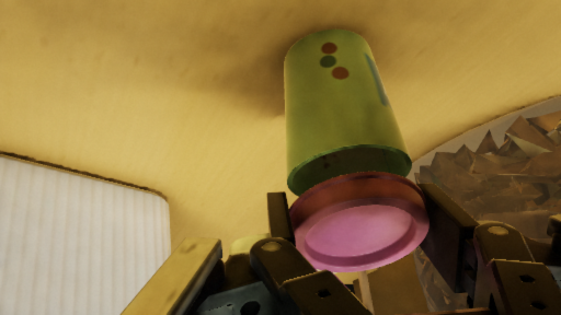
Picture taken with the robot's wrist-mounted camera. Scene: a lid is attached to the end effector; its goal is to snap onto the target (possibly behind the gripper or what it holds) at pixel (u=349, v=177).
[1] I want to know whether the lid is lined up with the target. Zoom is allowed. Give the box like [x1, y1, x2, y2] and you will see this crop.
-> [250, 60, 480, 290]
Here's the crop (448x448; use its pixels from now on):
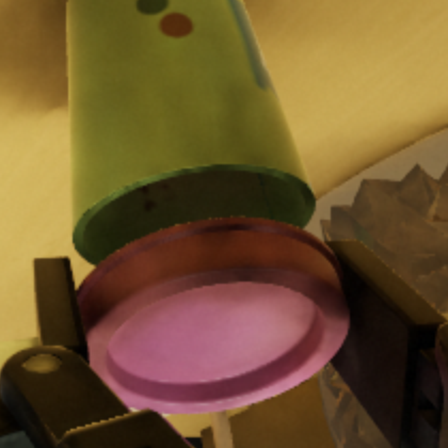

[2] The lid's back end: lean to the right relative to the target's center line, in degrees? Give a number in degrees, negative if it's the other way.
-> 2

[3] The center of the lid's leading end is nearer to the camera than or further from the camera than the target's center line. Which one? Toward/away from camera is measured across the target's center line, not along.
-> further

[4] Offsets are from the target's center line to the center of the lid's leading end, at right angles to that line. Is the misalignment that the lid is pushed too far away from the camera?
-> Yes

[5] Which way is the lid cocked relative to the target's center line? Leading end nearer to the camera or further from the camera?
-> further

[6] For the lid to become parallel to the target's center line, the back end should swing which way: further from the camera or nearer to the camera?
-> further

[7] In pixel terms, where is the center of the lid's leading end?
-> (204, 304)

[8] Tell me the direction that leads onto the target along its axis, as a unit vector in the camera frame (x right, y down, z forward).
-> [-0.10, -0.87, 0.49]

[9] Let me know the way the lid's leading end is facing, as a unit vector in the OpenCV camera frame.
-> [-0.09, -0.74, 0.67]

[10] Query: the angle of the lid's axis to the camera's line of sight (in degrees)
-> 57

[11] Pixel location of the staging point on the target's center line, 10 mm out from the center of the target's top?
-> (202, 277)

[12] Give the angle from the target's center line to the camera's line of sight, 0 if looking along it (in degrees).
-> 64

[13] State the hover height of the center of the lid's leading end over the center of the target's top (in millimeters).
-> 14

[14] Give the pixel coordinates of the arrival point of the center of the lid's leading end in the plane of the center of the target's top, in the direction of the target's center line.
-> (191, 235)

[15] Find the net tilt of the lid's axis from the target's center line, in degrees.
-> 13
